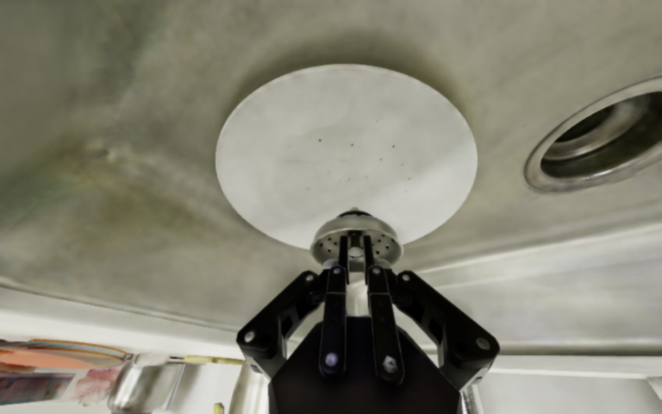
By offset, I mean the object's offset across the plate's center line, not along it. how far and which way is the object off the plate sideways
9.2 mm right
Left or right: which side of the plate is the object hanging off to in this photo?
right
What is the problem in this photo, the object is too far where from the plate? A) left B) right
B
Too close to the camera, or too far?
Too far.
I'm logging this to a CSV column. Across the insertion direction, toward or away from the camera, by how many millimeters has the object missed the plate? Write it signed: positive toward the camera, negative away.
-10.2
